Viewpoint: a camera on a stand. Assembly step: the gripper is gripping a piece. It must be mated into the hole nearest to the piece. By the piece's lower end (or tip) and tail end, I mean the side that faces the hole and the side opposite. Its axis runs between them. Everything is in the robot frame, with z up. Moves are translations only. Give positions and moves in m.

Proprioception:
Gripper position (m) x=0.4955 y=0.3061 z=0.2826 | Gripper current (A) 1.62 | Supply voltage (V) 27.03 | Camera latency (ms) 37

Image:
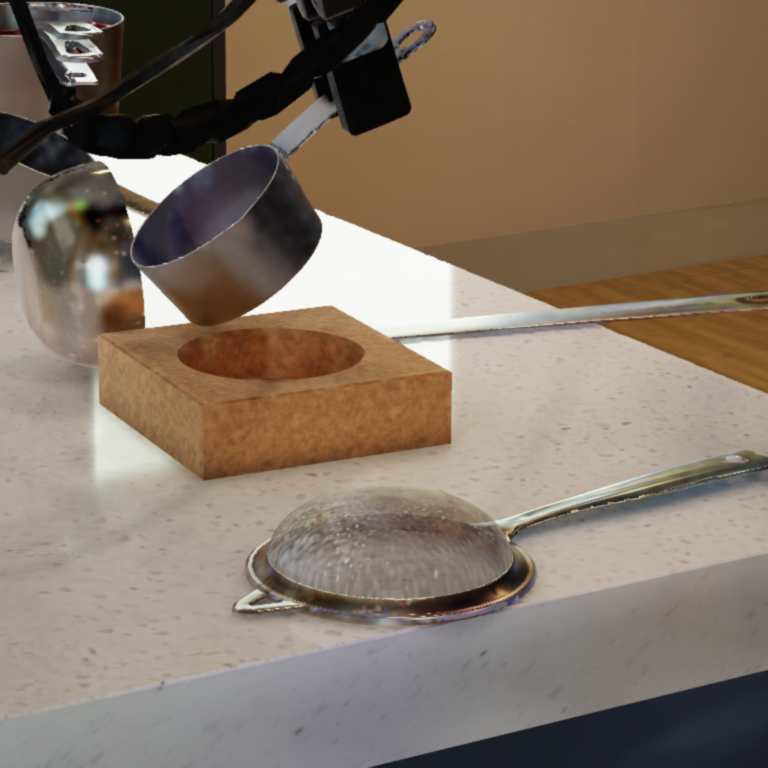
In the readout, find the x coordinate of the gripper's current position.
0.4955 m

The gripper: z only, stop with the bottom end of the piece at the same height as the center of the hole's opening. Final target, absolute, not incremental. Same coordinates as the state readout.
x=0.4955 y=0.3061 z=0.2611
